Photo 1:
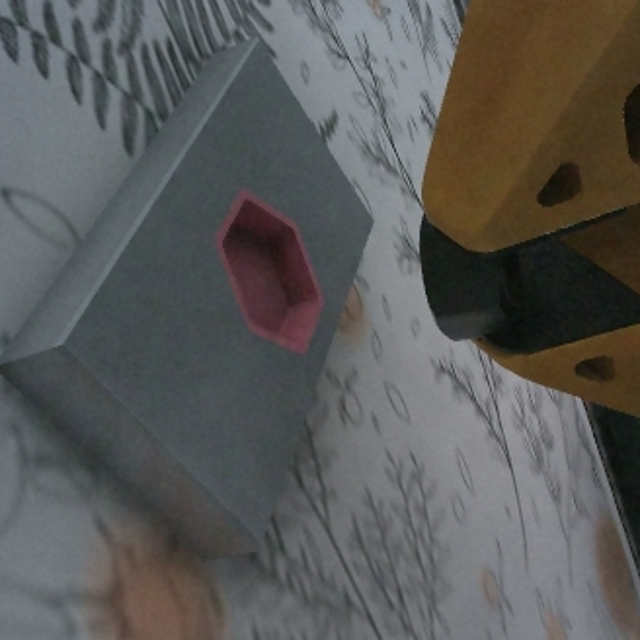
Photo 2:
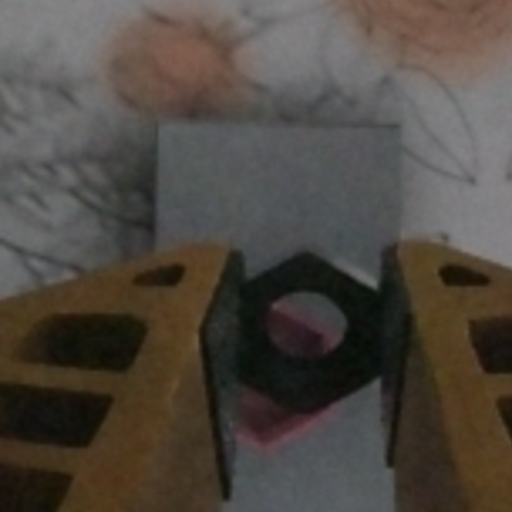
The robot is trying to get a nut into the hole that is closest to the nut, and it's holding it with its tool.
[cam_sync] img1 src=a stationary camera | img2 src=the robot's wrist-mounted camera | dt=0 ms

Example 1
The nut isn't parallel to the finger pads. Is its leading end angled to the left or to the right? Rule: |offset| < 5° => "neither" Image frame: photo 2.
neither
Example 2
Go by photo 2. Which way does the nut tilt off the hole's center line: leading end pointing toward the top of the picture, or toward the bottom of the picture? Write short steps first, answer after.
Leading end at (306, 317)
10 mm back along its center line: (304, 335)
If it were straight, that would be at (323, 331)
The difference has a component of 4.3 px toward the bottom of the picture
At about 8.54 px/mm, that's 4.3 / 8.54 = 0.5 mm
Its back end leans asin(0.5 / 10) = 3° that way, so its leading end points toward the top of the picture
Answer: up
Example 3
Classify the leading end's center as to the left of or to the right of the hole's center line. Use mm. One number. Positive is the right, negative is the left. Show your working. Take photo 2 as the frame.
Leading end at (306, 317), hole at (264, 376)
Gap along the axis ≈ 33.4 mm
Pushed straight in, it lands at (269, 285)
Its miss has a component of 4.8 px to the right
Scale that way ≈ 6.06 px/mm
Offset = 4.8 / 6.06 = 0.8 mm
Answer: 0.8
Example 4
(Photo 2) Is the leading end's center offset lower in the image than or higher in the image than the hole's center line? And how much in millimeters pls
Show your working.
Leading end at (306, 317), hole at (264, 376)
Gap along the axis ≈ 33.4 mm
Pushed straight in, it lands at (269, 285)
Its miss has a component of 90.2 px toward the top of the picture
Scale that way ≈ 5.87 px/mm
Offset = 90.2 / 5.87 = 15.4 mm
Answer: 15.4 mm higher
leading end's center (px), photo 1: (437, 272)
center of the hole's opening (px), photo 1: (273, 273)
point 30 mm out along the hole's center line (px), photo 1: (436, 220)
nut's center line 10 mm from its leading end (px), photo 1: (507, 263)
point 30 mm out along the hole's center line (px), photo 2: (296, 426)
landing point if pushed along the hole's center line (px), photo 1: (242, 331)
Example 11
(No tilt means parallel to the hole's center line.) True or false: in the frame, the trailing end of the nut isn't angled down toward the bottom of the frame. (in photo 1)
False
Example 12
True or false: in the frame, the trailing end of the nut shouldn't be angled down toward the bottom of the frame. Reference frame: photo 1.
True
